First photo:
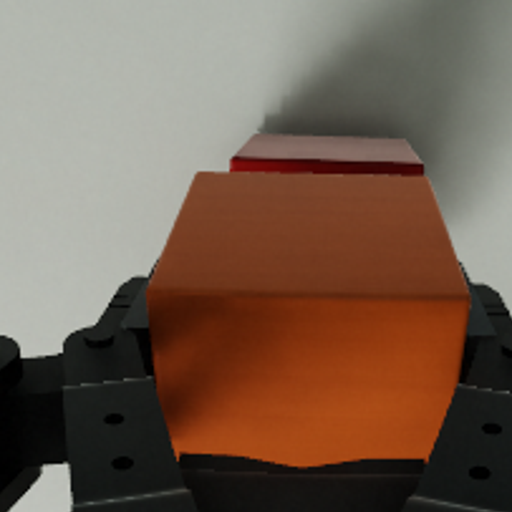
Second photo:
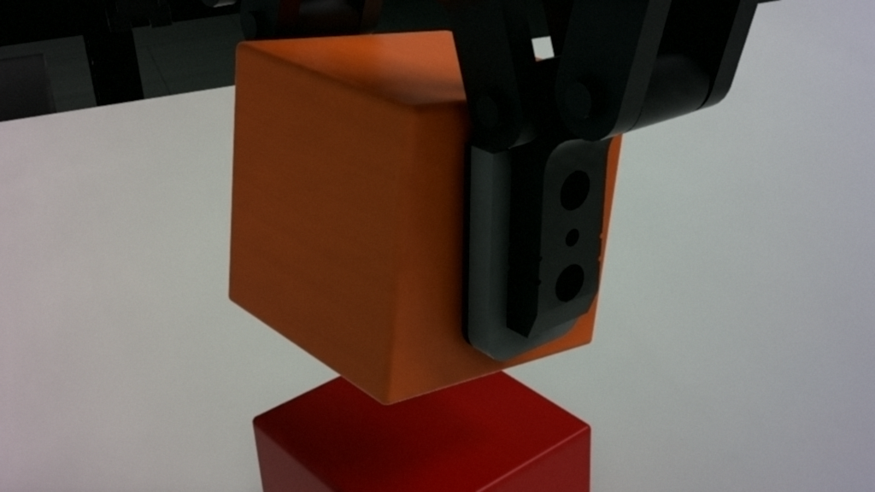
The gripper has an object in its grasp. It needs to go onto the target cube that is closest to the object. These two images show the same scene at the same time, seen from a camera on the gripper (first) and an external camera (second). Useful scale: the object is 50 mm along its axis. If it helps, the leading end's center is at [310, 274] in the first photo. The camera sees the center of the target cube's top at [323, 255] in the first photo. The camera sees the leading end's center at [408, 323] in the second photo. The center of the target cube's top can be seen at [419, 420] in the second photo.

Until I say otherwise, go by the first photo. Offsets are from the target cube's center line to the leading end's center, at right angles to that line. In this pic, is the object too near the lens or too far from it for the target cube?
Too near
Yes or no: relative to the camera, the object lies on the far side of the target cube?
No
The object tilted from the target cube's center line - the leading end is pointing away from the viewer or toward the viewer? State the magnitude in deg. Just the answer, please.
toward, 11°
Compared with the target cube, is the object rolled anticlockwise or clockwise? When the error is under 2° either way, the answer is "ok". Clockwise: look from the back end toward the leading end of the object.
ok
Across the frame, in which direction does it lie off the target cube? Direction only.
left
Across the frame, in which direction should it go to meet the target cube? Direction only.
right
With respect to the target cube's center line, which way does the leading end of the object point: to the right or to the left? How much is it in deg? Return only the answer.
left, 2°
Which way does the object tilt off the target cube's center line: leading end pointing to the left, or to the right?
left
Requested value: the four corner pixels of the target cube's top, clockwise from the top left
[229, 157], [425, 164], [412, 345], [229, 338]
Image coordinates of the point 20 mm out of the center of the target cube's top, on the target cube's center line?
[322, 279]
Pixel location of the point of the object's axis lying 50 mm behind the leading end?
[306, 421]
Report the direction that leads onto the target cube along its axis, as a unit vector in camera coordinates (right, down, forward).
[0.03, -0.20, 0.98]
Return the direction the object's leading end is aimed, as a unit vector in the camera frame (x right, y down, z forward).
[0.01, -0.39, 0.92]
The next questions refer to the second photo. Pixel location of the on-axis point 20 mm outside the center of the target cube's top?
[413, 337]
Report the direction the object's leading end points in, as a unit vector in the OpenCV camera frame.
[-0.09, 0.94, 0.34]
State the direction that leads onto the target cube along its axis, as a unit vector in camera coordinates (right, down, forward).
[0.05, 0.88, 0.48]
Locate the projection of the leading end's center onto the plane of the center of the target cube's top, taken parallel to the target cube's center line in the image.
[416, 432]
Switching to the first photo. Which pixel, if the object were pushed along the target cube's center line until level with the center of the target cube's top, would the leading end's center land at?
[313, 243]
